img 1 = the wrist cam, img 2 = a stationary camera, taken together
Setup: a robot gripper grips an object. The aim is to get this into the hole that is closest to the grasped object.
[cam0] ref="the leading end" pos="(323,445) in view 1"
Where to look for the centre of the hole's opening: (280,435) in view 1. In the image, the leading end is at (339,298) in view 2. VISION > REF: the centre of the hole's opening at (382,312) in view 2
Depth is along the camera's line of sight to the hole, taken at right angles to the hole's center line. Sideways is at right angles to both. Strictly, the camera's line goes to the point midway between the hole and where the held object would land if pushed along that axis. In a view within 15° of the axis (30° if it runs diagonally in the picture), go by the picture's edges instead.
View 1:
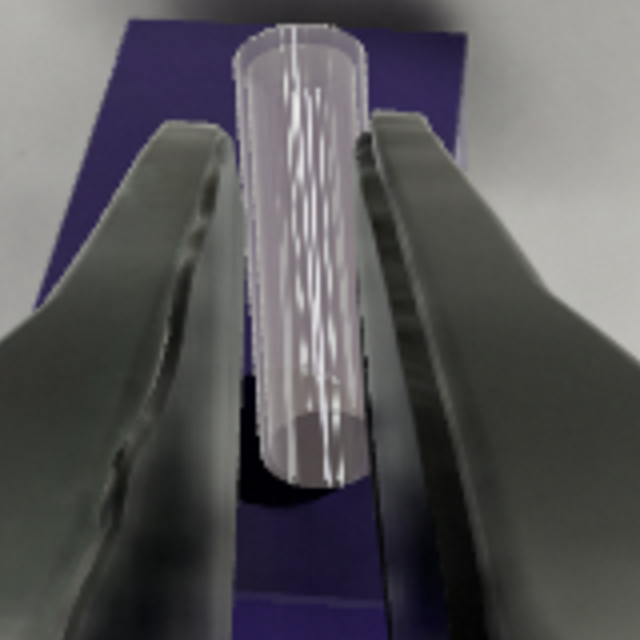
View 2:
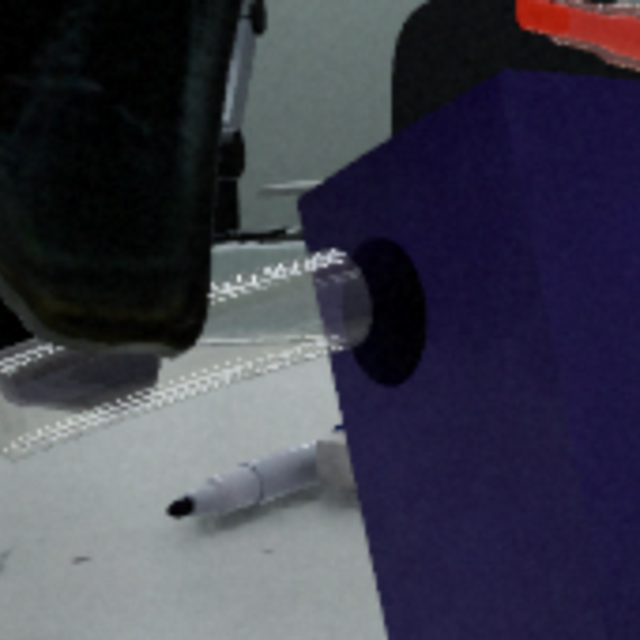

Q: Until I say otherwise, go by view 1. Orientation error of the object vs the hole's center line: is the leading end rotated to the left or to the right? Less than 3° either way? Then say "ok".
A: ok
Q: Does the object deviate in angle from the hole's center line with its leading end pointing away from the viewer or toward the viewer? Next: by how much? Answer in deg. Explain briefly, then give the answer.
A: If it were straight, the object would be seen about 42° from end-on
It's seen about 50° from end-on
Its back end leans 50 - 42 = 8° away from the viewer, so its leading end points toward the viewer
So: 8° toward
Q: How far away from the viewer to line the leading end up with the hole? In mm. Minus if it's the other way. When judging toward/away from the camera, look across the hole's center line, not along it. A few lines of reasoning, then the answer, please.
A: View 1: leading end at (323,445), hole at (280,435)
View 2: leading end at (339,298), hole at (382,312)
Let g be the gap along the axis, d the offset away from view 1's camera, and s the offset to the right in view 1
s ≈ 3.3 mm
In view 1 it looks -1.0 mm out along the axis: 0.67 g + 0.74 d - 0.01 s = -1.0
In view 2 it looks 3.8 mm out along the axis: 0.85 g - 0.17 d + 0.5 s = 3.8
Solving: g = 1.9 mm, d = -3.0 mm
So: 3.0
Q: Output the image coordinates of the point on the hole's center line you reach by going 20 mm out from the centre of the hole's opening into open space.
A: (269,247)
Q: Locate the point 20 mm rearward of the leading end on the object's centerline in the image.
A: (310,229)
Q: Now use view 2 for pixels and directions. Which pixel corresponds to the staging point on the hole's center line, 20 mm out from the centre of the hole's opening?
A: (180,340)
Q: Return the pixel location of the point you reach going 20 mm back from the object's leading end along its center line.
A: (151,355)
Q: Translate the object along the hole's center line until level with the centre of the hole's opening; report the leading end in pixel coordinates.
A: (357,296)
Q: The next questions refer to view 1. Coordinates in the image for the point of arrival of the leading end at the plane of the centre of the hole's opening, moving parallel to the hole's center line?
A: (324,462)
